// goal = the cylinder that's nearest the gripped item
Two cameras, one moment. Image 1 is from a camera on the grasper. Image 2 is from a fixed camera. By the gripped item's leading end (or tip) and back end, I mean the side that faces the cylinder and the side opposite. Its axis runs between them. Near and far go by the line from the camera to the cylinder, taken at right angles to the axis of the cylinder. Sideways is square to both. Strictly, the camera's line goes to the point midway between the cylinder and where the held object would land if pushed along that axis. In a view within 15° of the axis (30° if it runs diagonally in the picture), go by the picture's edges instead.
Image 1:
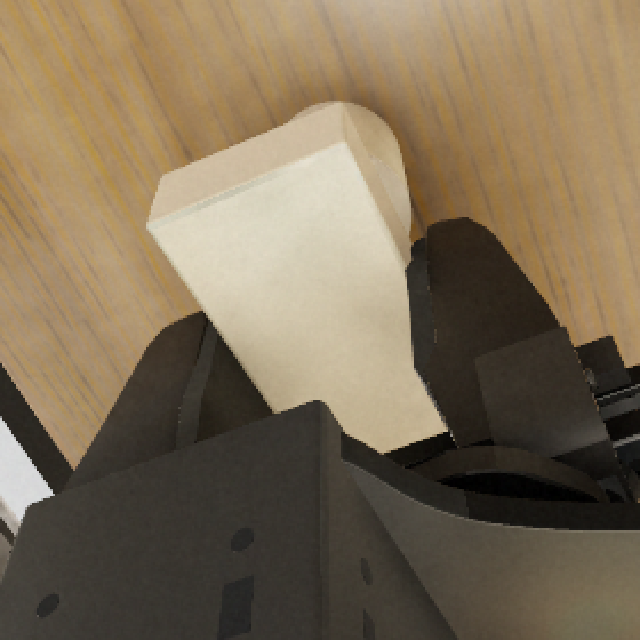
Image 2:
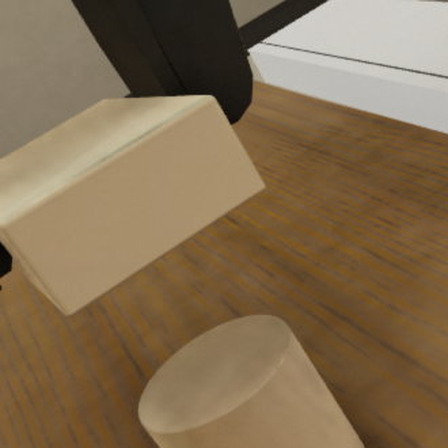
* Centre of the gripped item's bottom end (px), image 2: (117, 226)
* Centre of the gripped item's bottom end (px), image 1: (334, 289)
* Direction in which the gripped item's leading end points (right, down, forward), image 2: [0.43, 0.81, 0.39]
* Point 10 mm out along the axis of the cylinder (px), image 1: (339, 242)
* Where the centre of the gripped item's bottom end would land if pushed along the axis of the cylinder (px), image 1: (334, 211)

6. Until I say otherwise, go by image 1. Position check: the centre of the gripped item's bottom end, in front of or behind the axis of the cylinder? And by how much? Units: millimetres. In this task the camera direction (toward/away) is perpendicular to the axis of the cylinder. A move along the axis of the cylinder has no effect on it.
In front, 1.6 mm

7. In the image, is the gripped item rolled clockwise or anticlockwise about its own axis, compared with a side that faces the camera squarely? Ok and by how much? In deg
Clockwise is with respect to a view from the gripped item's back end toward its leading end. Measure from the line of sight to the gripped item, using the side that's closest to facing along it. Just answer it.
Anticlockwise, 23°
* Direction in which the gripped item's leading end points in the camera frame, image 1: [-0.05, -0.52, 0.85]

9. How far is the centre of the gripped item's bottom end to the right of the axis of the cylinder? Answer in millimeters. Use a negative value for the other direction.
-0.8

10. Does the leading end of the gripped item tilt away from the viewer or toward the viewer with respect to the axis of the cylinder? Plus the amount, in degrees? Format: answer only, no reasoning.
Toward, 5°

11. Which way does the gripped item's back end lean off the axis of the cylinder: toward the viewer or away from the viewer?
Away
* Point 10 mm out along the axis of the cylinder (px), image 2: (182, 324)
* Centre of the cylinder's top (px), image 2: (213, 369)
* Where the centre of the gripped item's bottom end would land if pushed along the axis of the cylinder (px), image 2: (217, 372)
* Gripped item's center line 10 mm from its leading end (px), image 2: (81, 171)
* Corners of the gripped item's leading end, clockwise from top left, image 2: (3, 256), (150, 164), (268, 188), (68, 320)
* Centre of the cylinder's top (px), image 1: (339, 219)

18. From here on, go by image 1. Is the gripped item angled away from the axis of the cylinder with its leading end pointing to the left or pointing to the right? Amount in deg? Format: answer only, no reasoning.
Left, 1°

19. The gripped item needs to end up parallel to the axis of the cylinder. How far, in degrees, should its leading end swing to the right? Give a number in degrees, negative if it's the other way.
1
